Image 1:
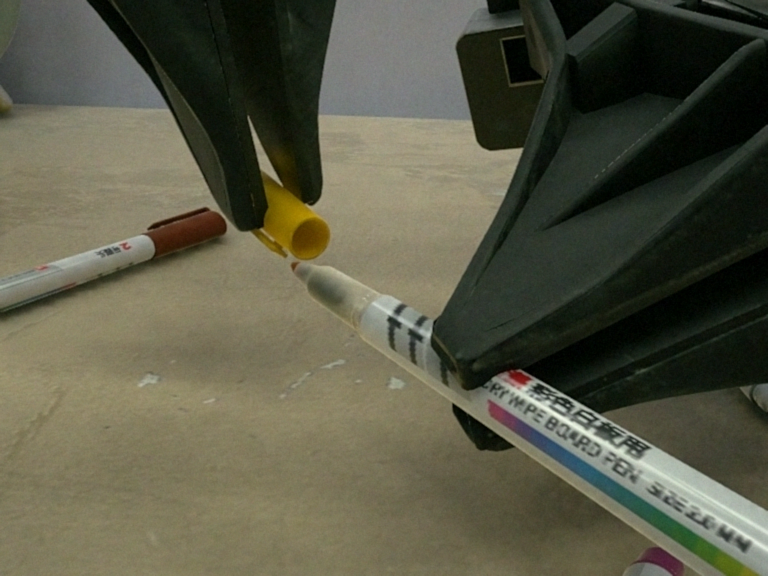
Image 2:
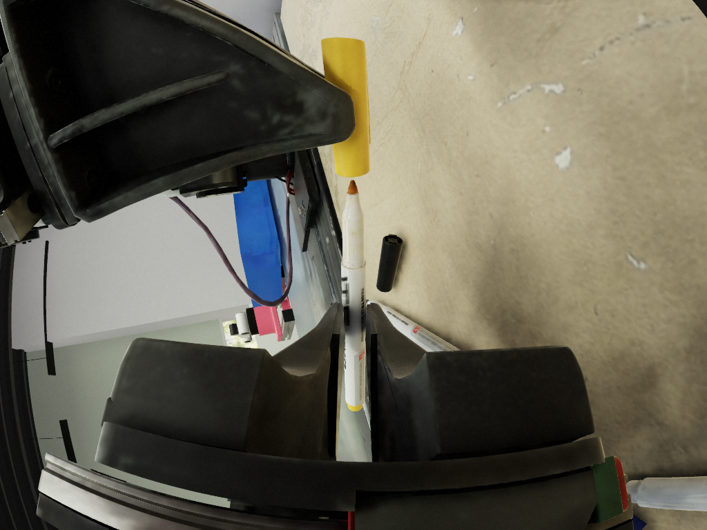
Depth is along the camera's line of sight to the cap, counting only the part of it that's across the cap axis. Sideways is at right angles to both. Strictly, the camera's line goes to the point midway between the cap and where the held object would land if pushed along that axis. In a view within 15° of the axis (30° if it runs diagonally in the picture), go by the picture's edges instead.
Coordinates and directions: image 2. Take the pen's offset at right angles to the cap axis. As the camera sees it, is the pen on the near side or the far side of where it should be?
the far side
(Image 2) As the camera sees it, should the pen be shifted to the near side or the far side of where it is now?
the near side
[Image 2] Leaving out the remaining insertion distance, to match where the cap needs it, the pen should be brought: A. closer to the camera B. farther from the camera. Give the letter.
A
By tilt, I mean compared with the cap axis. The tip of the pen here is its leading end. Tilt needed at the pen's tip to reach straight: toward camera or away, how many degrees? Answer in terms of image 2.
Toward, 5°
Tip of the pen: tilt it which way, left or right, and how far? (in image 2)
4° to the left
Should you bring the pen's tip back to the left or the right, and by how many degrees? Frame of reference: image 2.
The left, 4°
